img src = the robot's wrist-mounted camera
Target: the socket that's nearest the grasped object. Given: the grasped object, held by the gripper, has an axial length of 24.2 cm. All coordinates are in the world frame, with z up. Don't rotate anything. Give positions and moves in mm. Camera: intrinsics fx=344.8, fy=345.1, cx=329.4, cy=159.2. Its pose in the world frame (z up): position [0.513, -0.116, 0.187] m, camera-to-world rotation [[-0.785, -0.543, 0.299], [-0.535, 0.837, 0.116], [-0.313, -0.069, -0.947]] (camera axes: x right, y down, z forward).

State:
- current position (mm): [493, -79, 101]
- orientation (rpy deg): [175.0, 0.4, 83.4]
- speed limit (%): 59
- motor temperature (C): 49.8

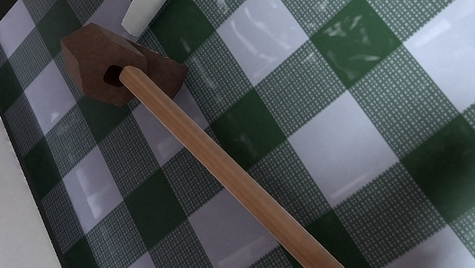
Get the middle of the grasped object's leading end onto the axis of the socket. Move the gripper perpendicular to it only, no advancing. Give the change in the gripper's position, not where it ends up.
[0, 3, 1]
